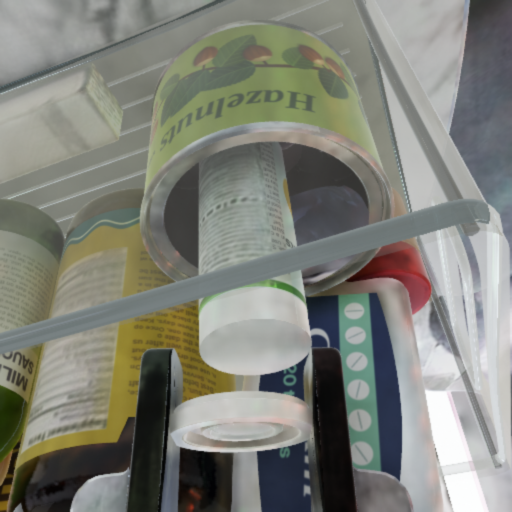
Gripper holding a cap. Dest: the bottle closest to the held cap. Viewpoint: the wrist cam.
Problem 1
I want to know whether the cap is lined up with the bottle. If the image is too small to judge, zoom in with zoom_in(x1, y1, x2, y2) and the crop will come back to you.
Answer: zoom_in(100, 252, 360, 512)
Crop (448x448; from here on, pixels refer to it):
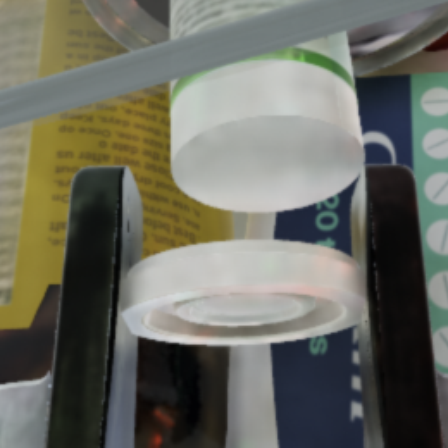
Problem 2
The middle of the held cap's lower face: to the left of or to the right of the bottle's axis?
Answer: Left
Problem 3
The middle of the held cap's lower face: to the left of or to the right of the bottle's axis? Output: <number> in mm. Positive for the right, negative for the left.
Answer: -4.4
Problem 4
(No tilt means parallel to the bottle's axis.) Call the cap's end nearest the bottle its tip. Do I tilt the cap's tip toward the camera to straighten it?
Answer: No.
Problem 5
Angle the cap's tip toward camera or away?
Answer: away
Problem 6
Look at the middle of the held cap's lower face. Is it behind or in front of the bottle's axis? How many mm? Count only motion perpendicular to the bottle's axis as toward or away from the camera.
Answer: In front, 2.3 mm
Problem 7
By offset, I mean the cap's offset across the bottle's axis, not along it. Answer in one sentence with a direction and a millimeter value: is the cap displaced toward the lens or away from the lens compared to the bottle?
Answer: It is displaced 2.3 mm toward the lens.
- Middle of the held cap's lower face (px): (243, 274)
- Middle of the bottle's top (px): (268, 168)
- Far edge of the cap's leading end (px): (247, 303)
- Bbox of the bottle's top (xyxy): [171, 114, 365, 214]
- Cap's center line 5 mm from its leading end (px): (244, 312)
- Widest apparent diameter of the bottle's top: 195 px
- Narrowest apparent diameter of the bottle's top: 97 px
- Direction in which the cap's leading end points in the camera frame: [-0.04, -0.85, 0.52]
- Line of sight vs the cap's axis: 75°
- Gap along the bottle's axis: 17.3 mm
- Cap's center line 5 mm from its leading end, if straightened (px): (245, 310)
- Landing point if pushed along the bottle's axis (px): (238, 162)
